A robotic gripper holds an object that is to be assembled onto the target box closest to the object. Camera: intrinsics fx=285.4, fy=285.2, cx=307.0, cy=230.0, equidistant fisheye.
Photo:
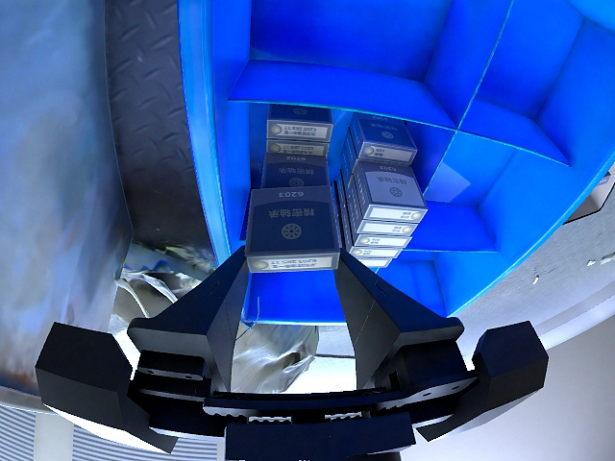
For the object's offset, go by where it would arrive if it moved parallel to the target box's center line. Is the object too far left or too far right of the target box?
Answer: left
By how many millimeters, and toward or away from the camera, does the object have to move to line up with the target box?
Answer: 2.1 mm away from the camera.
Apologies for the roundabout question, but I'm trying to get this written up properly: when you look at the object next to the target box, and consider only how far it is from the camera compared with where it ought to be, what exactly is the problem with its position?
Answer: It's too close to the camera
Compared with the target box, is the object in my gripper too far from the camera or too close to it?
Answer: It's too close to the camera.
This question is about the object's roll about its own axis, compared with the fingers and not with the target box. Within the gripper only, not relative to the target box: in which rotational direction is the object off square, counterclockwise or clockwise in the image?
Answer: Counterclockwise
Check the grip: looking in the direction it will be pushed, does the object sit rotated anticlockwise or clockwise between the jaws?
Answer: It sits rotated anticlockwise between the jaws.
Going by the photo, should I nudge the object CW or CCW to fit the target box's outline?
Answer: Nudge it 8.0° CW.
